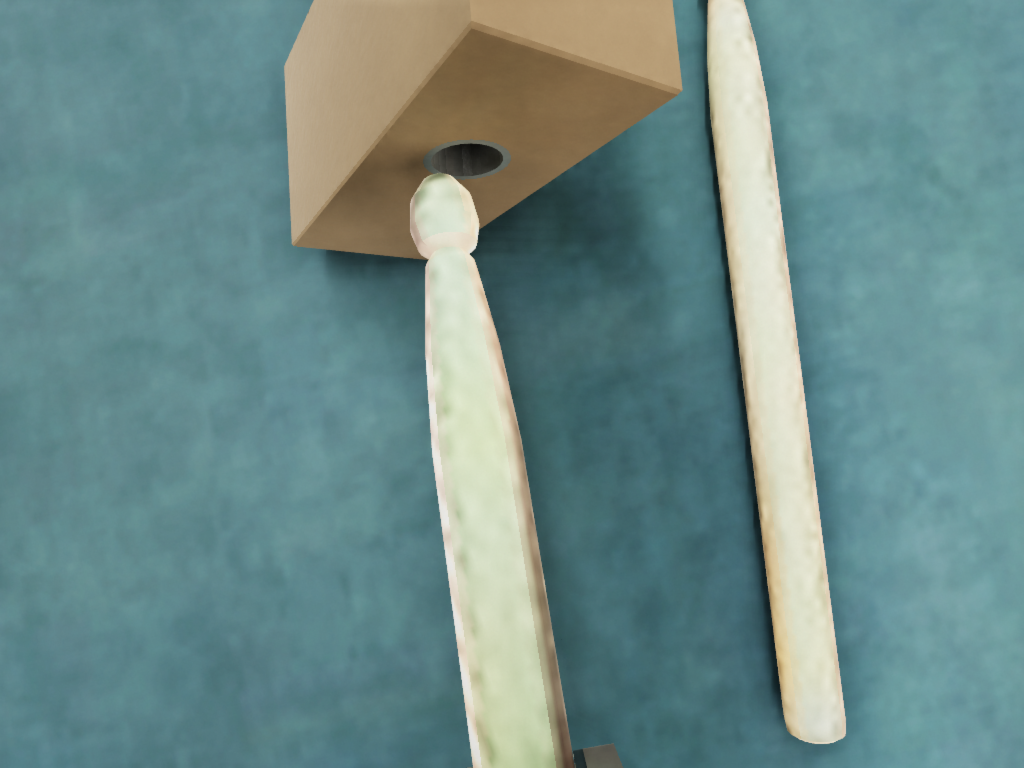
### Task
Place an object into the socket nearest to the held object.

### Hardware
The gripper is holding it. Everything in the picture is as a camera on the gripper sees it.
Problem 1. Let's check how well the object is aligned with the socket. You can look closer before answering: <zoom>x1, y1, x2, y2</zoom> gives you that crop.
<zoom>190, 50, 540, 400</zoom>
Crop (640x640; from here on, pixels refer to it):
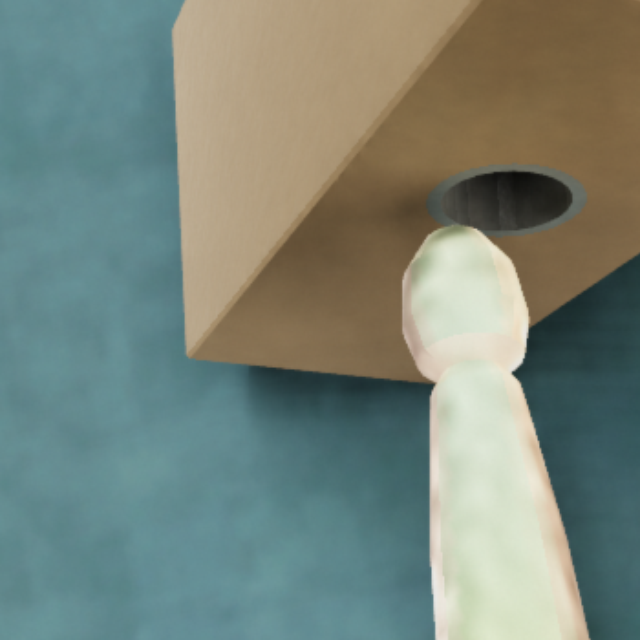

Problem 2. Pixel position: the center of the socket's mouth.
(506, 202)

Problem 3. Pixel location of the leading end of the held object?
(452, 231)

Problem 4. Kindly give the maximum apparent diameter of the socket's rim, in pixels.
132

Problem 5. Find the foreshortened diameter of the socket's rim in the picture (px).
59

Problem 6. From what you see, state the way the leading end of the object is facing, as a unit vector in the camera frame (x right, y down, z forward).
[-0.16, -0.95, 0.27]

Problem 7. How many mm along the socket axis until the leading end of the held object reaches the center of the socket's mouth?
4.5 mm

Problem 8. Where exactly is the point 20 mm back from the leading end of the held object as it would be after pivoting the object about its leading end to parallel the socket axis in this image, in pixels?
(464, 405)

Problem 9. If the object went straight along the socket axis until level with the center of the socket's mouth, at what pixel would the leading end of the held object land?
(449, 192)

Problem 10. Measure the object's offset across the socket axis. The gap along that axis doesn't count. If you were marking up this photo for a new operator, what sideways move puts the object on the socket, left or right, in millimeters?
Right, 6.4 mm

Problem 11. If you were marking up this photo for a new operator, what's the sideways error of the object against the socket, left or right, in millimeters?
Left, 6.4 mm

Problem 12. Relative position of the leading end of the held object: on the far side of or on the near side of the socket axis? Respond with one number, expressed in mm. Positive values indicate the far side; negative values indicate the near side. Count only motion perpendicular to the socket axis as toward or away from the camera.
-3.2

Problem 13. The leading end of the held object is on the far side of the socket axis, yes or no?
No

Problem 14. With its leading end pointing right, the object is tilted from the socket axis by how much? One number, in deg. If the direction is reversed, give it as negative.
-4

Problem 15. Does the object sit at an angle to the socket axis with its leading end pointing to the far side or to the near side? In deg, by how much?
10° to the far side

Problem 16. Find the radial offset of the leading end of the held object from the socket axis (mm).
7.2
